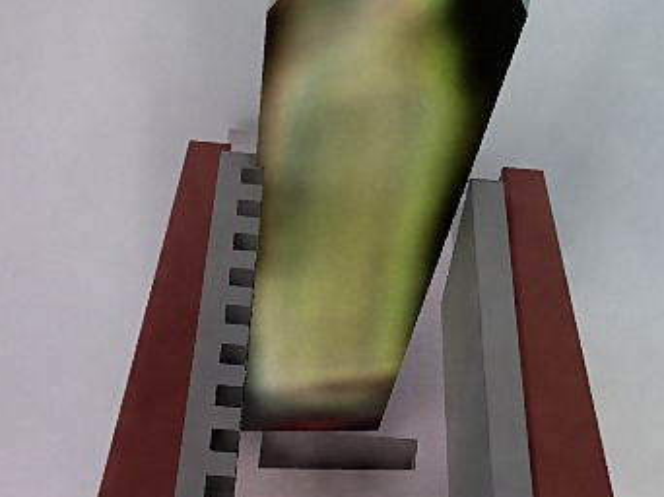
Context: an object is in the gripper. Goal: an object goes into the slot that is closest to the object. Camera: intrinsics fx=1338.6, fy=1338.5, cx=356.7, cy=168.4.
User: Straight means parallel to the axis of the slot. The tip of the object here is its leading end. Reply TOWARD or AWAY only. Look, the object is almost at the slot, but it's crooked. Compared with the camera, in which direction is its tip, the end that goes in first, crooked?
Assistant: AWAY
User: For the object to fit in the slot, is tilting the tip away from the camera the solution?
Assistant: No
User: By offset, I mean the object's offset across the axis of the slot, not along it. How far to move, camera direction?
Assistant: 4 mm toward the camera.
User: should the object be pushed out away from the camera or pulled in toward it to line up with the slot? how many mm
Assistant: pulled in toward the camera, 4 mm
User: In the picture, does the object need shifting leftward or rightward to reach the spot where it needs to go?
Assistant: It needs shifting rightward.
